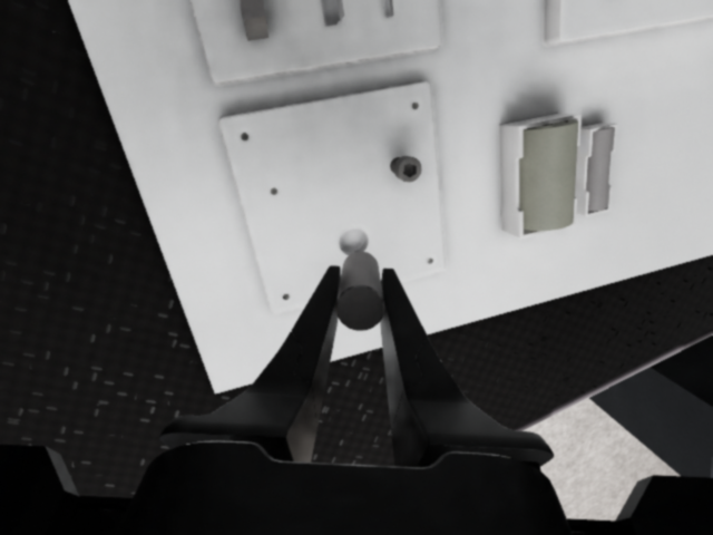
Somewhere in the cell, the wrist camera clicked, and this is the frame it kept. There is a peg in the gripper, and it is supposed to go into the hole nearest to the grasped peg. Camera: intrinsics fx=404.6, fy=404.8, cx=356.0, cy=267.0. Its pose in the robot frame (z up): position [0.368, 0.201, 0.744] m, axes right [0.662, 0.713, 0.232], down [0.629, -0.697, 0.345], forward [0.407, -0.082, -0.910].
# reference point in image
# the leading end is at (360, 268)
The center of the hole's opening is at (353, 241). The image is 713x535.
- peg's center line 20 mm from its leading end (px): (360, 282)
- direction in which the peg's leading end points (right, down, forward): [0.01, -0.27, 0.96]
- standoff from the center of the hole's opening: 55 mm
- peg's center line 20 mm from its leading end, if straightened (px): (372, 285)
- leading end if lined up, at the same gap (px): (381, 276)
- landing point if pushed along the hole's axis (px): (337, 235)
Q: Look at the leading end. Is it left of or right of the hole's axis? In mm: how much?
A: 10 mm left
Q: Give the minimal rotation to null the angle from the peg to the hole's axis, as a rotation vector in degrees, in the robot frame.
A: [-7, 14, 0]
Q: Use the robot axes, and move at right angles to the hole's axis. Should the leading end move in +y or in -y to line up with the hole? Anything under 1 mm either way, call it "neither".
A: +y
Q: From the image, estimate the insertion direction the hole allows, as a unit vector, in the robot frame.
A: [0.00, 0.00, -1.00]
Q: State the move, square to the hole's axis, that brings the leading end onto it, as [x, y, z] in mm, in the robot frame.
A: [10.0, 3.9, 0.0]
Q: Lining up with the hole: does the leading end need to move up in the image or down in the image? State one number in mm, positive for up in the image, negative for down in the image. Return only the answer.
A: -5
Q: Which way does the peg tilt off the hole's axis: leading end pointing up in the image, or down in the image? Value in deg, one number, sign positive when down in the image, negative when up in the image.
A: 5.3
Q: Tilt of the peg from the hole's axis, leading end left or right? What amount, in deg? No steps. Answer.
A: 14.1° right
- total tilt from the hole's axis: 15.1°
